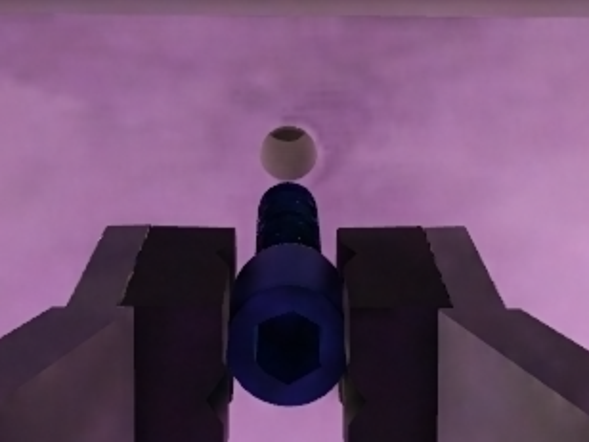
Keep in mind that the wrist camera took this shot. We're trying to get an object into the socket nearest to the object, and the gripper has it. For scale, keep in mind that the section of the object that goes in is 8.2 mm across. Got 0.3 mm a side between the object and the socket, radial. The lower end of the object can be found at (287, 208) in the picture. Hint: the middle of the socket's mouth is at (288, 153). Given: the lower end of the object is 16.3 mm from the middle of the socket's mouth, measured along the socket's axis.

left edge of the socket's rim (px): (260, 154)
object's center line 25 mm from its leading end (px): (286, 331)
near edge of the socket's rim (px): (287, 126)
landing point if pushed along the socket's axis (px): (286, 152)
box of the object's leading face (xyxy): [257, 179, 317, 238]
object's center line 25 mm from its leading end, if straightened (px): (291, 344)
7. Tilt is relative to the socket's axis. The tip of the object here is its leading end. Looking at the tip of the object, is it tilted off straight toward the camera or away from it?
Away
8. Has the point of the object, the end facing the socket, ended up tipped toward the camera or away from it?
Away from it
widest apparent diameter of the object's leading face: 60 px
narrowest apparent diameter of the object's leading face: 57 px
